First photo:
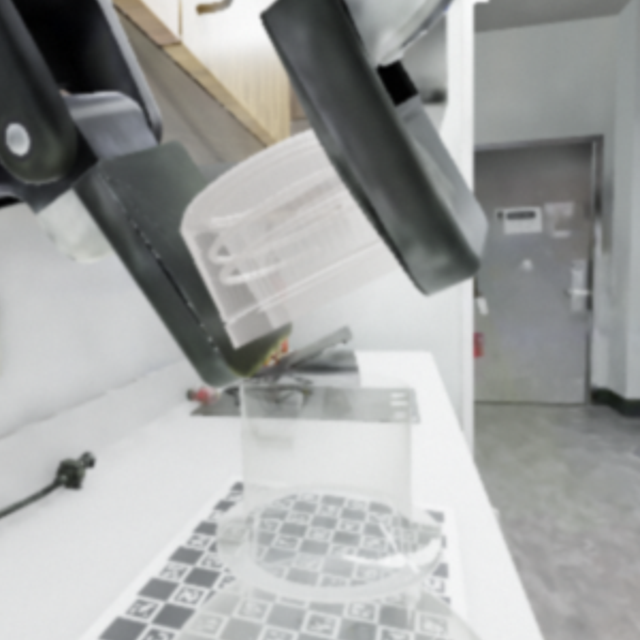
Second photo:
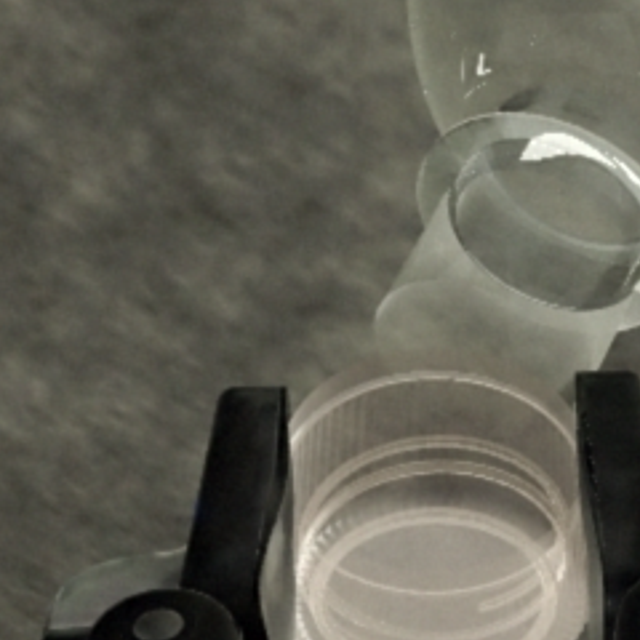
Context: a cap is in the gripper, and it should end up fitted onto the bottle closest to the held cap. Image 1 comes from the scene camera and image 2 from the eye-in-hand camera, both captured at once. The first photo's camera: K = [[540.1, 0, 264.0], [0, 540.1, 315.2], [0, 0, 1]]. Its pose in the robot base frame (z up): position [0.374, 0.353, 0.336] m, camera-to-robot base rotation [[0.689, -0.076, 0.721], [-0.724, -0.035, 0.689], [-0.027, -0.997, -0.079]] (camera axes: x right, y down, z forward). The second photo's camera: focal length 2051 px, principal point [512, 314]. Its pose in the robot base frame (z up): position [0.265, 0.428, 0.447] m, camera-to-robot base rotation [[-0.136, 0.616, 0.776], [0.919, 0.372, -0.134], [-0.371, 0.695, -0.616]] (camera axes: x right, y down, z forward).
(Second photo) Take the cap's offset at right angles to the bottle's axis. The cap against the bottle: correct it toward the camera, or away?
toward the camera
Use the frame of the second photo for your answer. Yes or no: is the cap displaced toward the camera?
No
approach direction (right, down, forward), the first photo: [0.03, 1.00, 0.08]
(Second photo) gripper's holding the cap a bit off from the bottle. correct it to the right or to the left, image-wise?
to the left
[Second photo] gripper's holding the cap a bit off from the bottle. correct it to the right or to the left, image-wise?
to the left
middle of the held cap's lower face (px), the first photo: [333, 300]
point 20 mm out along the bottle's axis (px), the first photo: [323, 376]
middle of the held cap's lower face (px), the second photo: [434, 464]
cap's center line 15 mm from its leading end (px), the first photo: [286, 206]
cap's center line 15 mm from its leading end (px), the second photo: [434, 572]
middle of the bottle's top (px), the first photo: [326, 516]
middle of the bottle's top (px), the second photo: [542, 240]
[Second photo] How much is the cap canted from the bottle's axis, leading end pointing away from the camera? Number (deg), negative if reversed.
17
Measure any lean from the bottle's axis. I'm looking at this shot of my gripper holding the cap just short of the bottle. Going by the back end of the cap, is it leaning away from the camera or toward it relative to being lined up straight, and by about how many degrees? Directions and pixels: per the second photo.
Toward the camera, 17°
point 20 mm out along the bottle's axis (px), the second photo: [472, 370]
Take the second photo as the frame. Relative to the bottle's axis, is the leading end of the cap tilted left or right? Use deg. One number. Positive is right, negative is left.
-19
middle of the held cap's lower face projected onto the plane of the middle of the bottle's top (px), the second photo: [542, 261]
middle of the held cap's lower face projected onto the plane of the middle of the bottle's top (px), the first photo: [336, 507]
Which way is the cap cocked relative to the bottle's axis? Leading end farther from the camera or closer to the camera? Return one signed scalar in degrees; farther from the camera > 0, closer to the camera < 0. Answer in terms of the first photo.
-3
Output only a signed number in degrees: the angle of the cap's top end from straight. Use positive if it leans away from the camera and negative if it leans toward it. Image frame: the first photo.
3
